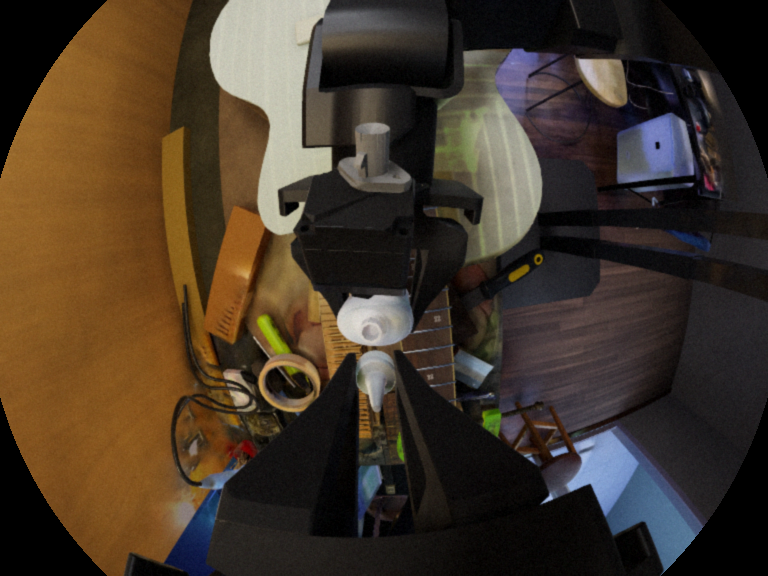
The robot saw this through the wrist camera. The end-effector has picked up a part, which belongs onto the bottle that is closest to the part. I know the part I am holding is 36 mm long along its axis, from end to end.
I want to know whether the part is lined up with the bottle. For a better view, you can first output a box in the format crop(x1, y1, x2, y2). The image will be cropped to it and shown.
crop(280, 290, 460, 470)
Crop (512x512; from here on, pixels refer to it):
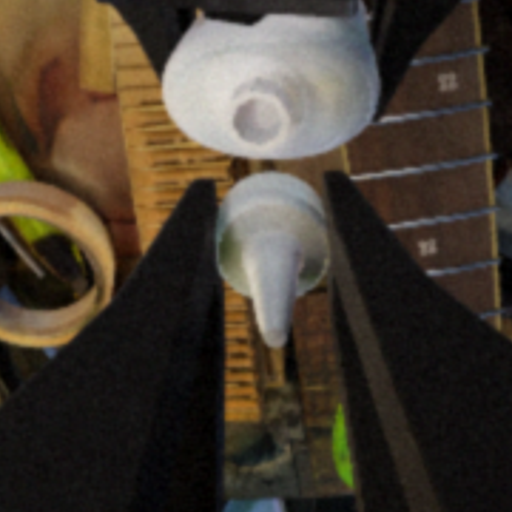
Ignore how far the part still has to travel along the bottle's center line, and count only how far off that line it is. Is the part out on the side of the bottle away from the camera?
Yes
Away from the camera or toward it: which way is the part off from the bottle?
away
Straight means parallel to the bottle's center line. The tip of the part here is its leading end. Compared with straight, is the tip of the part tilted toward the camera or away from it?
The tip is tilted 9° away from the camera.
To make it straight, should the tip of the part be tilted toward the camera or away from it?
The tip should be tilted 9° toward the camera.
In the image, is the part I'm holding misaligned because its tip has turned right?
No
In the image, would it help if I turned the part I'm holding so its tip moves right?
Yes
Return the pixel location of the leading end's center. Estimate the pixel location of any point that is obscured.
(271, 224)
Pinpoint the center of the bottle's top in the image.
(257, 121)
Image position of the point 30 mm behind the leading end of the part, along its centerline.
(274, 315)
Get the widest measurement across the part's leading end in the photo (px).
111 px
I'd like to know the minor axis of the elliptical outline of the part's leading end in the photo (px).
102 px
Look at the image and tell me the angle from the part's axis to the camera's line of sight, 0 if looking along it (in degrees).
20°
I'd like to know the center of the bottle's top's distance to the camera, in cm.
14.4 cm
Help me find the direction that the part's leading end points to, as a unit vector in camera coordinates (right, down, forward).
[-0.04, -0.06, 1.00]
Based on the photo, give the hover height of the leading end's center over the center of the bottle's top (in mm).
31.4 mm
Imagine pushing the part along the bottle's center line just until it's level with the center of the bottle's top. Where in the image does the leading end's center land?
(284, 143)
